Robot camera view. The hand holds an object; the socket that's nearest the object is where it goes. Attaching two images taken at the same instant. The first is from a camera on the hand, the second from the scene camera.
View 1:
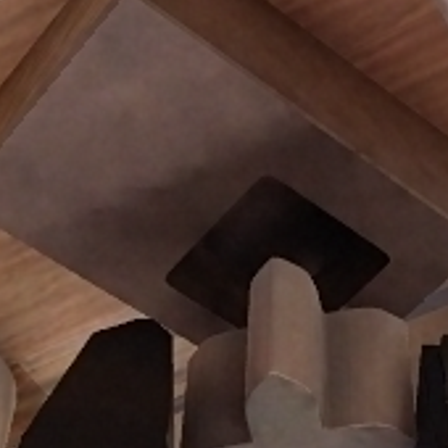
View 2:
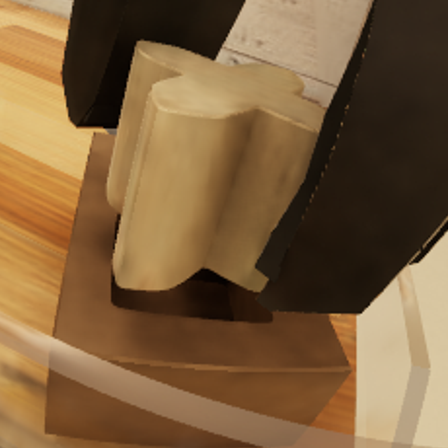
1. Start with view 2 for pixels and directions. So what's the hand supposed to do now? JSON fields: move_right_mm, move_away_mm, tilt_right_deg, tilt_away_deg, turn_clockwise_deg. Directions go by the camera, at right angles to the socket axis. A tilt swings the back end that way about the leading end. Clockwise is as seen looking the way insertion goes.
{"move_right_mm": 0.7, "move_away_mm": 6.4, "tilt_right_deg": 0, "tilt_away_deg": 0, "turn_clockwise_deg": 7}
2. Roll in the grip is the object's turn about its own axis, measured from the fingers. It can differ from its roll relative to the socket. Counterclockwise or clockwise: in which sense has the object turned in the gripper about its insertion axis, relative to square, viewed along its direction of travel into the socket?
Clockwise
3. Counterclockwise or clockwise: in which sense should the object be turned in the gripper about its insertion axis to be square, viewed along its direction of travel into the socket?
Counterclockwise
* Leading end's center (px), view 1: (296, 343)
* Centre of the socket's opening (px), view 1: (277, 269)
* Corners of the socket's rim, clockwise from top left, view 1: (266, 170), (394, 258), (286, 358), (160, 280)
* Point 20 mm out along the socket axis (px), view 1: (275, 356)
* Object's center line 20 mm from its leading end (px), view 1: (296, 439)
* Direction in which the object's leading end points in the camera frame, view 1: [-0.02, -0.63, 0.78]
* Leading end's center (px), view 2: (193, 236)
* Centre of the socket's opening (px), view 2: (189, 264)
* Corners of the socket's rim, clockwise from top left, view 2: (116, 210), (246, 231), (276, 324), (109, 306)
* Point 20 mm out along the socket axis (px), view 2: (221, 165)
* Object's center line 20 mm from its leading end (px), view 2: (231, 115)
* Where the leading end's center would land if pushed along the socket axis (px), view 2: (176, 286)
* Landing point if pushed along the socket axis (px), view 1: (296, 298)
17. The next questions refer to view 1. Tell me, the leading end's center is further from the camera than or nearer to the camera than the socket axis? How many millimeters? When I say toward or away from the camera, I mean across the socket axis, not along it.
Further, 5.7 mm
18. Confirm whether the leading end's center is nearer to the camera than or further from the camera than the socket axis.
Further
